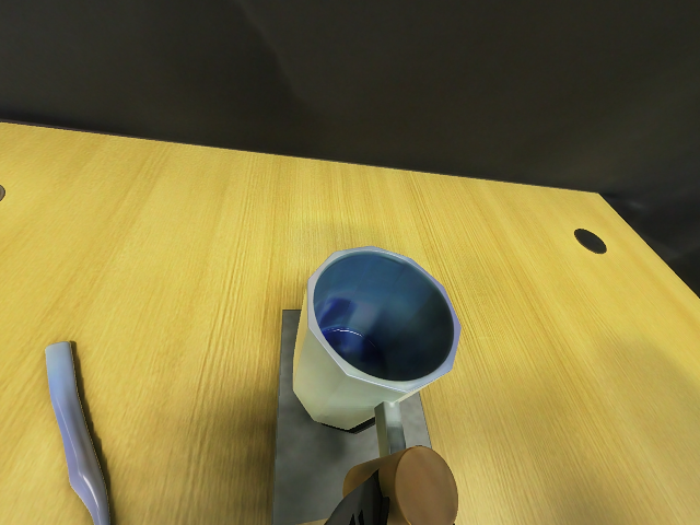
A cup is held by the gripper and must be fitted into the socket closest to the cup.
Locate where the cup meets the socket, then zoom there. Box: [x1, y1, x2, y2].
[200, 240, 450, 490]
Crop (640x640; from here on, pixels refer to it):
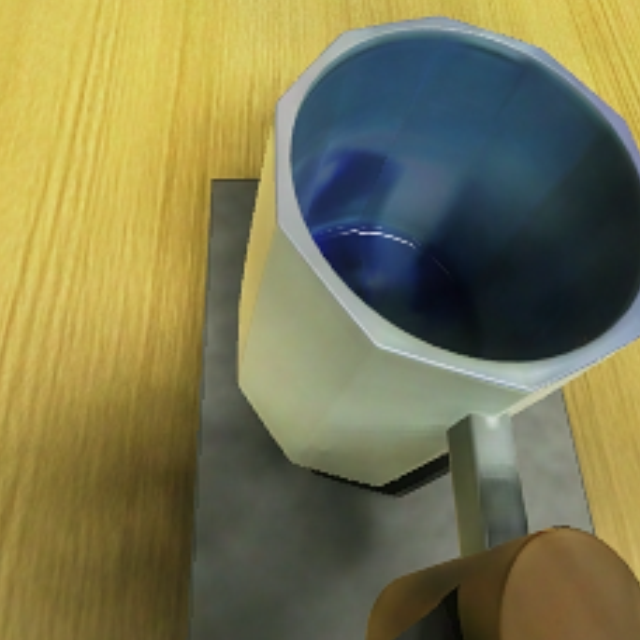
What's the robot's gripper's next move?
Tilt the cup's tail end 3° to the left and 7° toward the bottom of the picture, pivoting on its leading end. Shift the cup 9.8 mm to the right. Then push it straight in.
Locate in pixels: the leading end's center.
(364,334)
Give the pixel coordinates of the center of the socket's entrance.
(386,342)
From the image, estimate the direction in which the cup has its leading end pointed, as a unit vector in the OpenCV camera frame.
[-0.24, 0.65, 0.72]
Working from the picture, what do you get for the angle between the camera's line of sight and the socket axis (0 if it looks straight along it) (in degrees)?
15
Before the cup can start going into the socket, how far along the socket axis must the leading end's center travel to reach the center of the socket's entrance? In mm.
Unclear at this size: probably 0 to 23 mm. A closer look would help.
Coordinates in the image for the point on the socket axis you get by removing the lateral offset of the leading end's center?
(394,334)
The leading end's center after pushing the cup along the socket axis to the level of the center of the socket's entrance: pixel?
(357,342)
